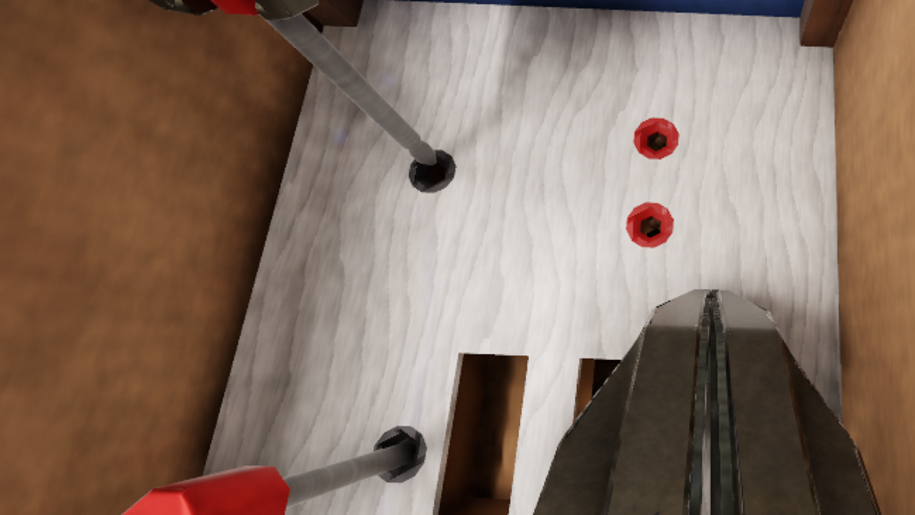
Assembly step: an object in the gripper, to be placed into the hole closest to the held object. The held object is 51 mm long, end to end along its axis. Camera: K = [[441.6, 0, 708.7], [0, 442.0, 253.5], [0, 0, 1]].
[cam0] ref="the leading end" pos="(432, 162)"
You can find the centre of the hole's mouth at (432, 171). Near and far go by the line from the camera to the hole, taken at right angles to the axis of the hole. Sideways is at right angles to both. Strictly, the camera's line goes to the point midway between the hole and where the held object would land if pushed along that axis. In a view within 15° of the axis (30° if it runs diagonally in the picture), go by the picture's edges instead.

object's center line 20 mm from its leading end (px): (367, 98)
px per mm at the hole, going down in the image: 4.7
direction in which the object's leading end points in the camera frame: [-0.01, 0.36, 0.93]
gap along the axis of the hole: 0.0010 m
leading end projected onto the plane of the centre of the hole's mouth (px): (435, 164)
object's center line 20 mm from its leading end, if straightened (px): (362, 113)

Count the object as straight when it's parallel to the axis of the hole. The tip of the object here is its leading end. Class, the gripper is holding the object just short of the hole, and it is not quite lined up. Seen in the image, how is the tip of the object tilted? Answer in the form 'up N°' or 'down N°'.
down 7.3°

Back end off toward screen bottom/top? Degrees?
Toward screen top, 7.3°
